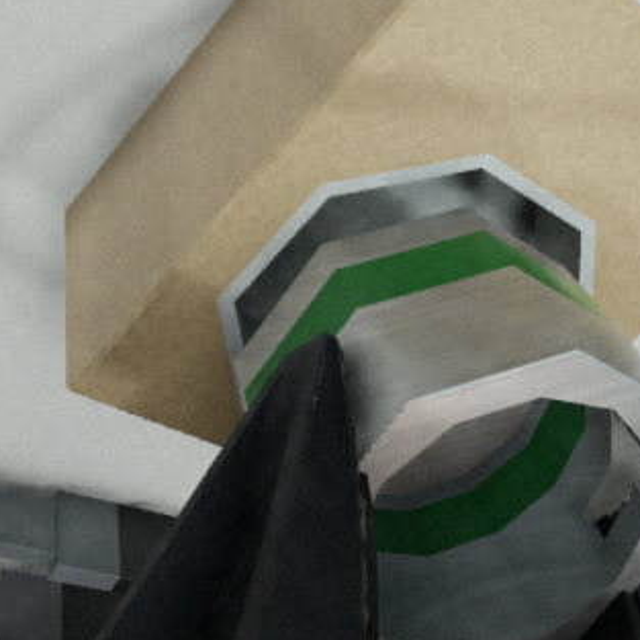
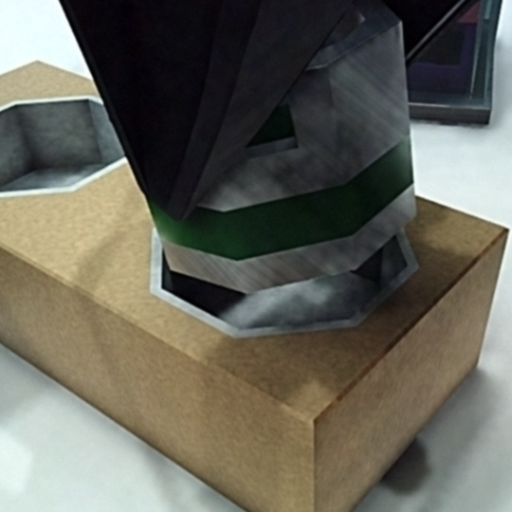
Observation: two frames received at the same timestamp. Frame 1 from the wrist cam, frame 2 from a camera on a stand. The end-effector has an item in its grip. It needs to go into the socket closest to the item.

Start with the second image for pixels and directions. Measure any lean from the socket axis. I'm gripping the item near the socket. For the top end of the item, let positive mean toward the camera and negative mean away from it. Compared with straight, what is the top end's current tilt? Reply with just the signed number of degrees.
-5
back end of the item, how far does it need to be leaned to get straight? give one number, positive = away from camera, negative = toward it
-5°
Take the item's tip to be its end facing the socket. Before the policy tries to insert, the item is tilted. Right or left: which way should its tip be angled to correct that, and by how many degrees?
Left, 9 degrees
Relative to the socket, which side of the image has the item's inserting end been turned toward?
Right
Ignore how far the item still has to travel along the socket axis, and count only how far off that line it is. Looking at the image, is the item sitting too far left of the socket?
No
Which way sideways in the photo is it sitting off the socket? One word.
right
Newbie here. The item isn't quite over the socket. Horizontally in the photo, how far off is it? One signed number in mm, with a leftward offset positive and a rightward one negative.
-1 mm
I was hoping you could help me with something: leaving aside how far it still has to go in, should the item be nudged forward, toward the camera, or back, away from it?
back
